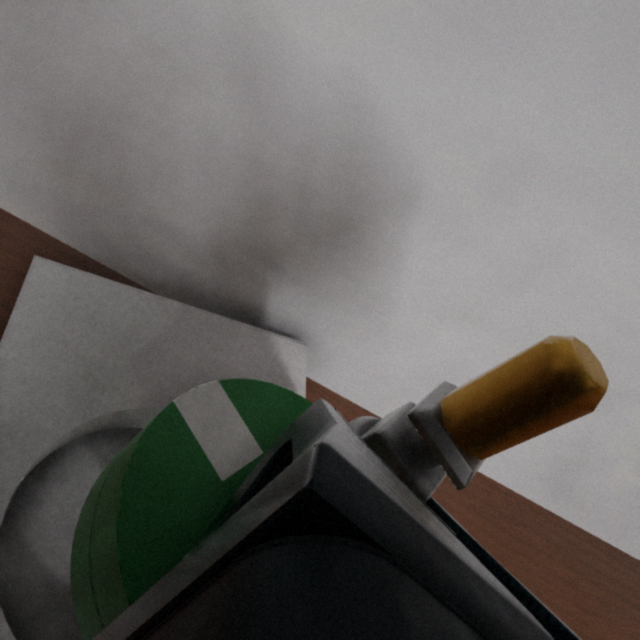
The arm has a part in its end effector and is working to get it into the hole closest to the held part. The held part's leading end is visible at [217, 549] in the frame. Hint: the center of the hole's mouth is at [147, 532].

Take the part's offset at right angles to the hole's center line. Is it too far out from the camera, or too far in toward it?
Too far out from the camera, 9.0 mm.
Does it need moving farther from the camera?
No.
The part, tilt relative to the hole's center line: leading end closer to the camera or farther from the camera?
Closer
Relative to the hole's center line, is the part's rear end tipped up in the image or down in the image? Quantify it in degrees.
6 degrees up
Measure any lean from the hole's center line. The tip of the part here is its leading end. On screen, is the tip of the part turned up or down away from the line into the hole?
down
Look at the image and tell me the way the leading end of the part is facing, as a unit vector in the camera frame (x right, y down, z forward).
[-0.61, 0.52, 0.60]
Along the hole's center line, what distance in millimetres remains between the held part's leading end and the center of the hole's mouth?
25.2 mm
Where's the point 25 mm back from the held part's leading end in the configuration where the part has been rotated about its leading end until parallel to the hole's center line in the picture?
[261, 538]
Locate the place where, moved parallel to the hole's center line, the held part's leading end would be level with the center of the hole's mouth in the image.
[182, 557]
